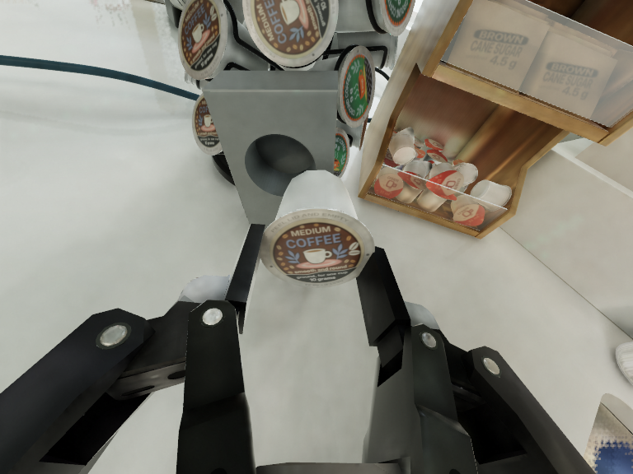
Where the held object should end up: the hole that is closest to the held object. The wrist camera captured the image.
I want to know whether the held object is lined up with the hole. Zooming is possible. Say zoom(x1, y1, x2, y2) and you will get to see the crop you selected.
zoom(170, 60, 400, 290)
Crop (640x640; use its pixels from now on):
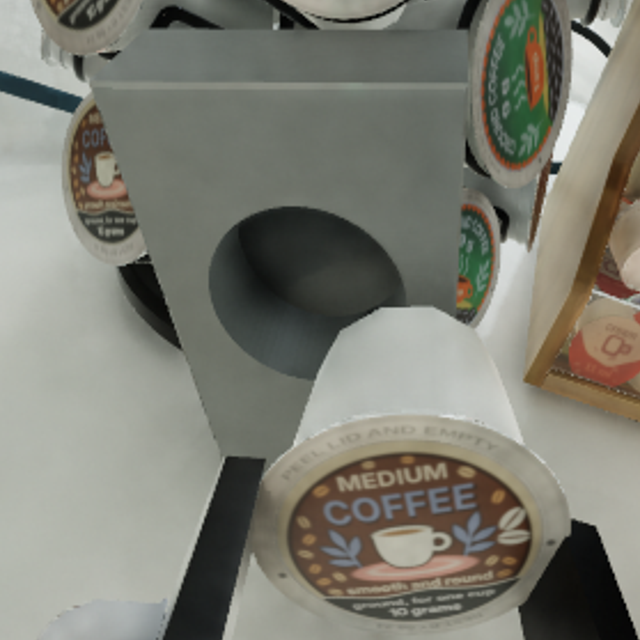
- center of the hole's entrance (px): (308, 304)
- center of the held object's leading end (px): (408, 384)
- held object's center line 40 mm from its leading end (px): (409, 519)
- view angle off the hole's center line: 35°
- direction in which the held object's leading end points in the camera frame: [0.00, -0.68, 0.73]
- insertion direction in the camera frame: [0.05, -0.77, 0.64]
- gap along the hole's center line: 19.1 mm
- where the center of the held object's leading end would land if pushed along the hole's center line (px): (412, 330)

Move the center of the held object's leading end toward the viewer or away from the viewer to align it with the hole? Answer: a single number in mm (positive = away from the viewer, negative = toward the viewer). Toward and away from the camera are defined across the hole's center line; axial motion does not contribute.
-1.4

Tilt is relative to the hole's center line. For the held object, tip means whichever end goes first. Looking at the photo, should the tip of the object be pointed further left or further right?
It should be pointed further right.

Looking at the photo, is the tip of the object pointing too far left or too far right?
It's pointing too far left.

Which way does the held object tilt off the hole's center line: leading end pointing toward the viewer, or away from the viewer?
away

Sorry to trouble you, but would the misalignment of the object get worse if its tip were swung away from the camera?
Yes
